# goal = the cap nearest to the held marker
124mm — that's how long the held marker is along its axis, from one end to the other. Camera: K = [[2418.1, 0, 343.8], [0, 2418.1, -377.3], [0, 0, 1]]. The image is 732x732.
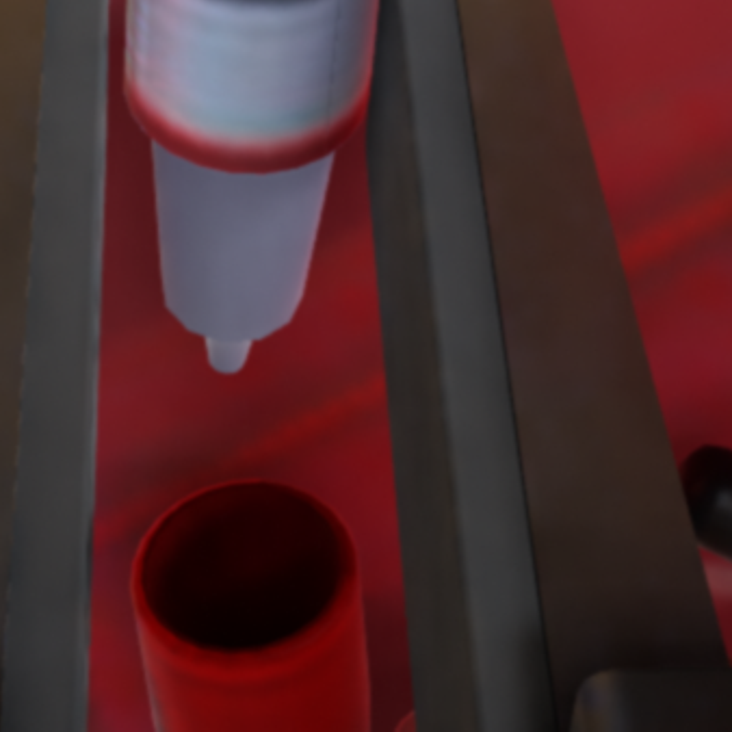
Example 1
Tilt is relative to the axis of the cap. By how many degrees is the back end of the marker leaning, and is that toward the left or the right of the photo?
8°, toward the right.
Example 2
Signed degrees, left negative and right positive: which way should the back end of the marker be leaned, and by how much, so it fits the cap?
-8°
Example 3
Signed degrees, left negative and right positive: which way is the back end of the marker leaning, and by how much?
+8°
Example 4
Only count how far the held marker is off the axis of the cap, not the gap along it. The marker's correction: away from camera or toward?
Away from the camera.
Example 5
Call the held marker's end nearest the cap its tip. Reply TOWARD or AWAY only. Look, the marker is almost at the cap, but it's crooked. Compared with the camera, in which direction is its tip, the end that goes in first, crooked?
AWAY
